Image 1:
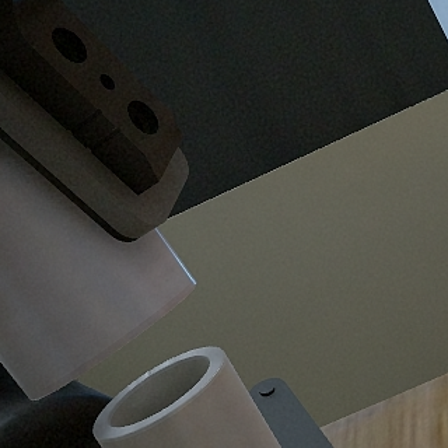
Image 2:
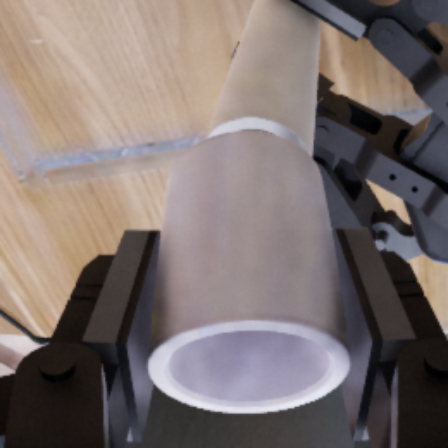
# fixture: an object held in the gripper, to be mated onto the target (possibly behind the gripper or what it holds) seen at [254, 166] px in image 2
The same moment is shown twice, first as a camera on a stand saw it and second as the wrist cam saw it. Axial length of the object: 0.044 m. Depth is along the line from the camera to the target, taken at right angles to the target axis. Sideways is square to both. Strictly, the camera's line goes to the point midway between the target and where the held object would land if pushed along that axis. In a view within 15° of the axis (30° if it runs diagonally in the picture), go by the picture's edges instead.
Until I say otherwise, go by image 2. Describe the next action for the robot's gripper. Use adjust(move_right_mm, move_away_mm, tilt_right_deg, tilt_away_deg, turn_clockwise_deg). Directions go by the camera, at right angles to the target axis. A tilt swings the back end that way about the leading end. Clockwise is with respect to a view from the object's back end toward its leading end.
adjust(0.9, 2.8, -10, -2, 0)
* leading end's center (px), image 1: (117, 339)
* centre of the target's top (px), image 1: (159, 388)
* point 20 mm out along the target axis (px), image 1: (104, 300)
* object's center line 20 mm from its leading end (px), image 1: (50, 249)
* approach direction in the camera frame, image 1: [0.42, 0.87, 0.26]
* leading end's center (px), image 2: (244, 191)
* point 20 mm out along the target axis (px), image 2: (241, 223)
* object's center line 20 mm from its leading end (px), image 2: (247, 264)
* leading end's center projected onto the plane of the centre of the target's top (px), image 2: (252, 156)
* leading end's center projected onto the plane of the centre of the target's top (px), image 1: (153, 397)
